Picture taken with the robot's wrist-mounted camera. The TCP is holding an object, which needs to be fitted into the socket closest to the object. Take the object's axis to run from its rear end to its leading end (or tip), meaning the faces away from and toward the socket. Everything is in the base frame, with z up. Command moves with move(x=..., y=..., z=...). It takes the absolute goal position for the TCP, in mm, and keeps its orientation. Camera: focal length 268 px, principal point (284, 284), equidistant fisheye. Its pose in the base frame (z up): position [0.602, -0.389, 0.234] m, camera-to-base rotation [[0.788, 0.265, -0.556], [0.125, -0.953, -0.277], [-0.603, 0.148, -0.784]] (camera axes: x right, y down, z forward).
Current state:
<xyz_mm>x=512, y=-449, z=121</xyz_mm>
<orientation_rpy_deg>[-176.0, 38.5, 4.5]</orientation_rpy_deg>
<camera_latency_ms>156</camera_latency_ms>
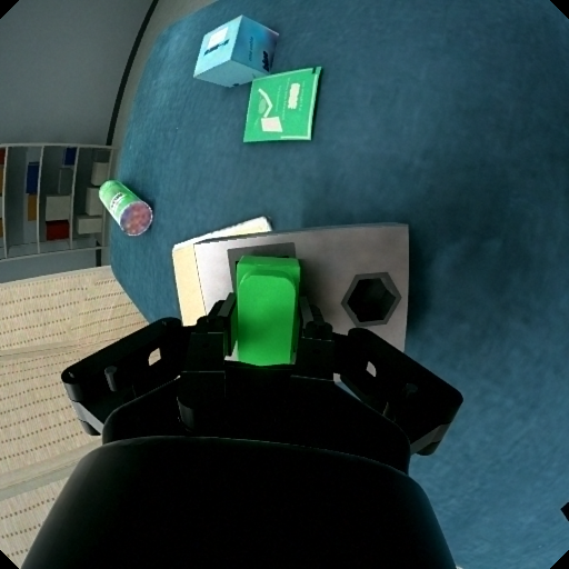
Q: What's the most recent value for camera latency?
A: 156 ms
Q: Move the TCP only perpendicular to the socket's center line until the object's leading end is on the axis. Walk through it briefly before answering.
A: Now at x=512, y=-449, z=121
Move by x=0, y=-2, z=0
x: 512 + 0 = 512
y: -449 - 2 = -451
z: 121 + 0 = 121
=> move(x=512, y=-451, z=121)
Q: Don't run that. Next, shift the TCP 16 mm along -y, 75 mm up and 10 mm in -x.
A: move(x=502, y=-465, z=196)
